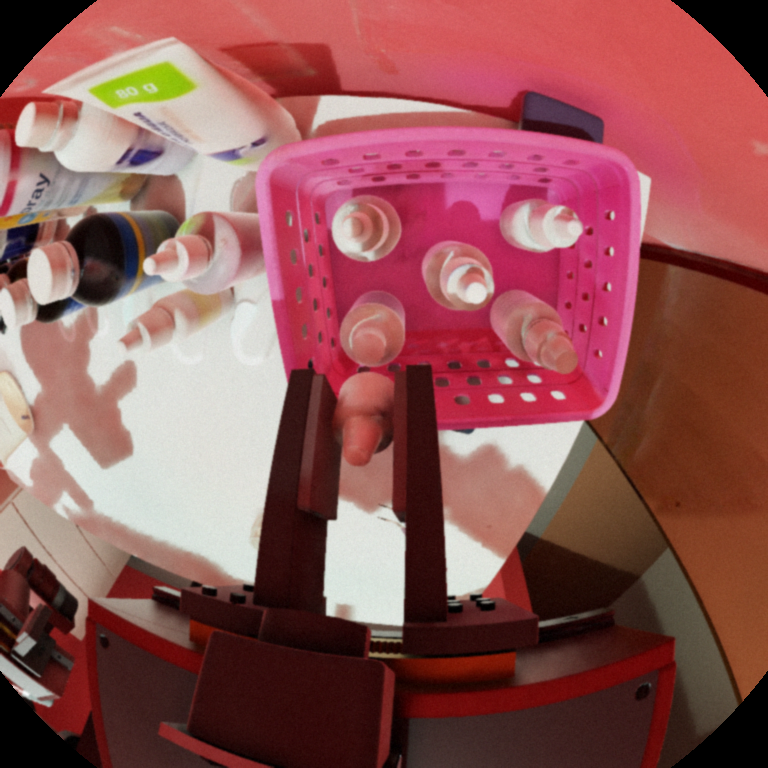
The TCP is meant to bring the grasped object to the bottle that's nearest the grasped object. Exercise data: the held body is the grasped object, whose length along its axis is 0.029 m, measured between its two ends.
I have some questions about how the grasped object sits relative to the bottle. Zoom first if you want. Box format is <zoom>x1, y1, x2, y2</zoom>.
<zoom>260, 280, 470, 490</zoom>
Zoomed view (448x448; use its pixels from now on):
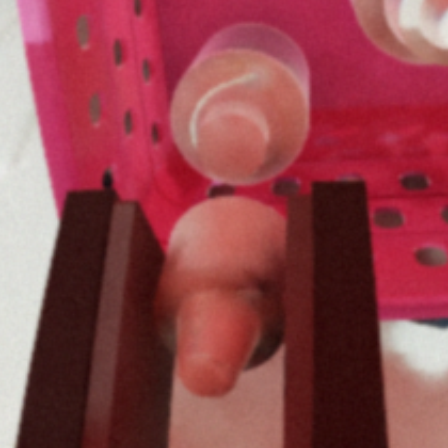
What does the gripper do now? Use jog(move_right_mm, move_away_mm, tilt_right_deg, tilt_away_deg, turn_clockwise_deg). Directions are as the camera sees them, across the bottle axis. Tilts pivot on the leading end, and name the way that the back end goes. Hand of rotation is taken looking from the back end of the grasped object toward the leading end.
jog(-5.0, -3.3, 1, -1, 0)
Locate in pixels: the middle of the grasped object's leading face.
[234, 254]
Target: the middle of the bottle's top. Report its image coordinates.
[230, 147]
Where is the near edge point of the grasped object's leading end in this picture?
[249, 196]
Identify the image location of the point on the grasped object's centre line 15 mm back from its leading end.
[221, 311]
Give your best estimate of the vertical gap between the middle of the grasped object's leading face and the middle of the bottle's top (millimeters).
34
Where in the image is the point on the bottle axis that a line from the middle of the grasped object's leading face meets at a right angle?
[206, 227]
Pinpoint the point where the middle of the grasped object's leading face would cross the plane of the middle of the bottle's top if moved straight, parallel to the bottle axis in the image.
[251, 168]
